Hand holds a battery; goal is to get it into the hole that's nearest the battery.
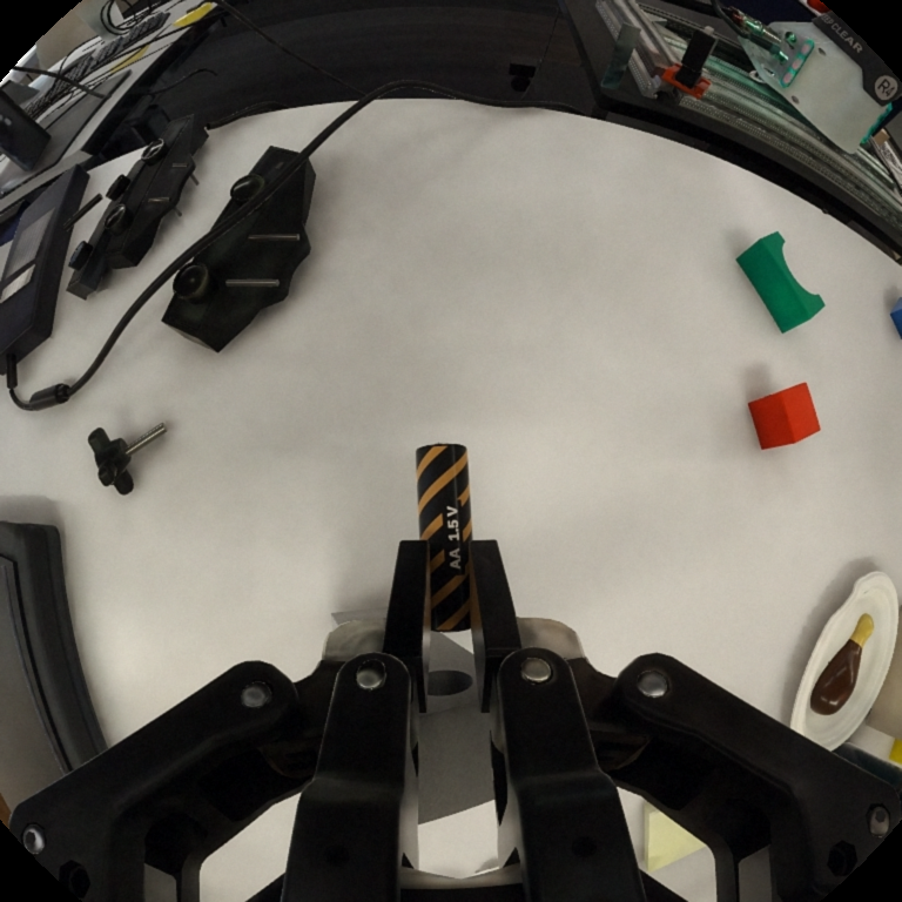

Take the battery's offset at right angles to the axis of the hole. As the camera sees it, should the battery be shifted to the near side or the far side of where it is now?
the near side
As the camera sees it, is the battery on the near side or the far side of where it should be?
the far side
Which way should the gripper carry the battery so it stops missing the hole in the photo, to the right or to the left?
It should carry it to the left.
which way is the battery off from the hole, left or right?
right
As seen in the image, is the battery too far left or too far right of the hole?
Too far right
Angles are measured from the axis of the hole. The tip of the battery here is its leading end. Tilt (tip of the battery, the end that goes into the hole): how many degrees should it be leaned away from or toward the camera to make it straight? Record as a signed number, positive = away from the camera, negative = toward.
4.4°
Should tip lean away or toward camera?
away
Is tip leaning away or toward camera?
toward
